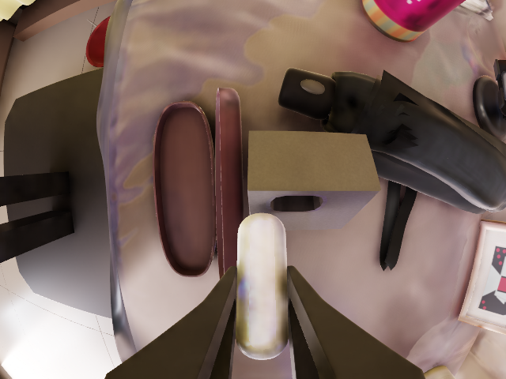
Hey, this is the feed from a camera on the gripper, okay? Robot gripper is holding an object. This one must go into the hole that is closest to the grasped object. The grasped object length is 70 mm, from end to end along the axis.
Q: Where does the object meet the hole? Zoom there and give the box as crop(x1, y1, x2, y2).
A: crop(110, 99, 390, 379)
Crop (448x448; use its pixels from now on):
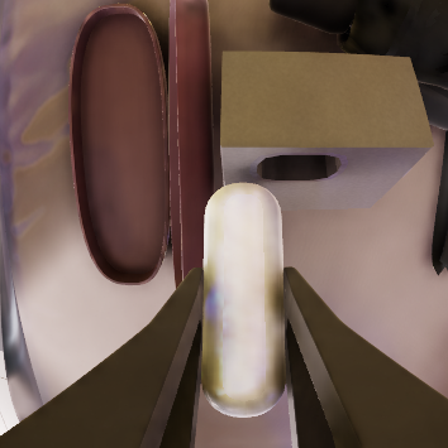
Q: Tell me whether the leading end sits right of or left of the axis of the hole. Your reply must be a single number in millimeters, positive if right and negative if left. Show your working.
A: Leading end at [242, 185], hole at [298, 168]
Gap along the axis ≈ 2.9 mm
Pushed straight in, it lands at [242, 177]
Its miss has a component of 56.6 px left
Scale that way ≈ 3.22 px/mm
Offset = 56.6 / 3.22 = 17.6 mm
Answer: -17.6
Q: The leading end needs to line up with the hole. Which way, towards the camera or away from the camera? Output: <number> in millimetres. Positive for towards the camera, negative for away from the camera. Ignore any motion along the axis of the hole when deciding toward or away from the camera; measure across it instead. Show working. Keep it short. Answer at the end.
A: Leading end at [242, 185], hole at [298, 168]
Gap along the axis ≈ 2.9 mm
Pushed straight in, it lands at [242, 177]
Its miss has a component of 6.6 px away from the camera
Scale that way ≈ 1.21 px/mm
Offset = 6.6 / 1.21 = 5.5 mm
Answer: 5.5
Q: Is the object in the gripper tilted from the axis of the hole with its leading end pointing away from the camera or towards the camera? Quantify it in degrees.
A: Away, 2°
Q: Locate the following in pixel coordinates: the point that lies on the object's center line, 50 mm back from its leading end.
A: [243, 348]
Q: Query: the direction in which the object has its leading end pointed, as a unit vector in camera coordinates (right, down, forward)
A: [0.00, -0.88, 0.47]
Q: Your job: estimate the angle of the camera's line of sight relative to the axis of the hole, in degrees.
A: 67°
